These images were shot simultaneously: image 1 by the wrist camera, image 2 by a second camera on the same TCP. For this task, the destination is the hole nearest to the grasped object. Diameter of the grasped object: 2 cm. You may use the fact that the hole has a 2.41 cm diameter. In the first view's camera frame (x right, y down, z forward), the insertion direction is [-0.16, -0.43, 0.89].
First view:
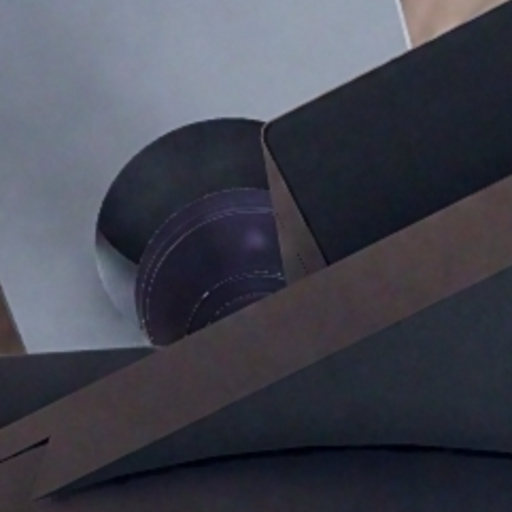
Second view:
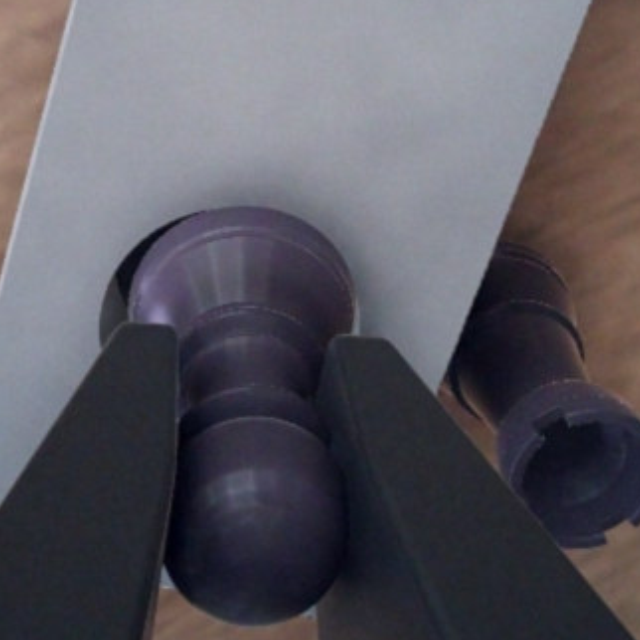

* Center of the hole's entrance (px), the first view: (224, 238)
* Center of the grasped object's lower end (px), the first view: (242, 289)
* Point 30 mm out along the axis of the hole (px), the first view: (276, 403)
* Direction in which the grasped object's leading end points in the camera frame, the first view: [-0.13, -0.37, 0.92]
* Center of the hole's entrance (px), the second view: (230, 330)
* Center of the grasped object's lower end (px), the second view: (242, 307)
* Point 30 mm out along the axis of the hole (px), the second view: (243, 562)
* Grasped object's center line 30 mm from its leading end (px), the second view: (256, 571)
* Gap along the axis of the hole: 3.1 mm
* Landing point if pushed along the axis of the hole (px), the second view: (241, 292)
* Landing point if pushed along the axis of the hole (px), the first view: (237, 273)

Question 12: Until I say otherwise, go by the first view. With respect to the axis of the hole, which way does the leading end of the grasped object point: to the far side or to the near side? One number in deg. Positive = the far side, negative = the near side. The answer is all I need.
4

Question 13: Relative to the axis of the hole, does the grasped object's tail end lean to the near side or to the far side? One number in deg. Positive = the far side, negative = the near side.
-4

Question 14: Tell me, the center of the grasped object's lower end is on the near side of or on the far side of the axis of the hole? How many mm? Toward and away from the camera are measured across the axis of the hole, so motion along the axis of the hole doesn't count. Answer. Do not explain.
Far side, 4.0 mm
